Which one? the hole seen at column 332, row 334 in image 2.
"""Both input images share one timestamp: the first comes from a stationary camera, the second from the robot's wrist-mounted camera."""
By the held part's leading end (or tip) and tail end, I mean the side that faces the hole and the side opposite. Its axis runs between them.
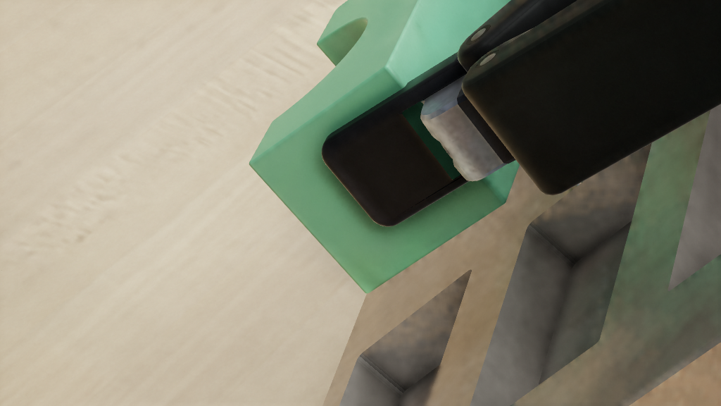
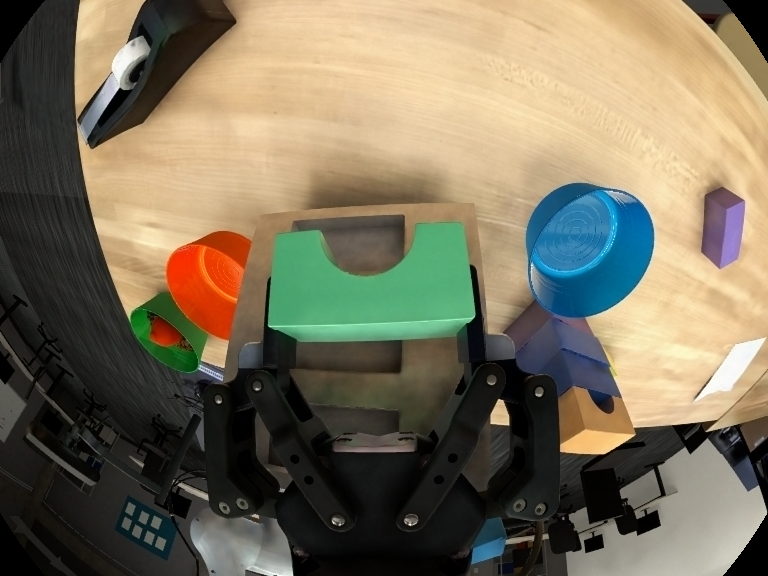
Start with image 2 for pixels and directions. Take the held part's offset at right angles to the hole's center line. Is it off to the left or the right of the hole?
right
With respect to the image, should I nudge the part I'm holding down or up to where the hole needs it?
down
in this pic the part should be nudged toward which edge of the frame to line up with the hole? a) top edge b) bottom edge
b
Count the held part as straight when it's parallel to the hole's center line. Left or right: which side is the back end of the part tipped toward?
Right
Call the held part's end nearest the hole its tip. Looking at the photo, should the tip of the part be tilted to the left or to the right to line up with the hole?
To the right.
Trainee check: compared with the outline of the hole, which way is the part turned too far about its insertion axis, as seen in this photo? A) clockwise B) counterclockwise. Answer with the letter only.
B
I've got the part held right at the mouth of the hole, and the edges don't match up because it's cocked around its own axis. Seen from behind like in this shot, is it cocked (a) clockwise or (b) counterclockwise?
b
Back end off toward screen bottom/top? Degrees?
Toward screen bottom, 6°
